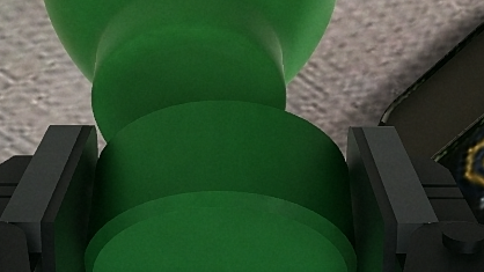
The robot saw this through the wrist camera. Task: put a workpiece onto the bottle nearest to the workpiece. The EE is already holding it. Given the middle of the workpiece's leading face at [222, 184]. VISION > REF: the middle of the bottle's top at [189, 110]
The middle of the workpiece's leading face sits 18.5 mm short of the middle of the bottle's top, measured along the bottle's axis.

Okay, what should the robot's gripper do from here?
Swing the workpiece's tail end 10.6° toward the viewer, pivoting on its leading end. Move the workpiece 5 mm to the left. Then push it straight on.
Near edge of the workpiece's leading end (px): [222, 100]
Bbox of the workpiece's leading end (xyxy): [94, 100, 348, 255]
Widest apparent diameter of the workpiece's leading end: 254 px
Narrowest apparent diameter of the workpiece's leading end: 155 px
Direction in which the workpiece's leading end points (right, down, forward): [0.00, -0.70, 0.72]
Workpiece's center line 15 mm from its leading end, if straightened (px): [224, 255]
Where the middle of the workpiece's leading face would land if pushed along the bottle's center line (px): [220, 111]
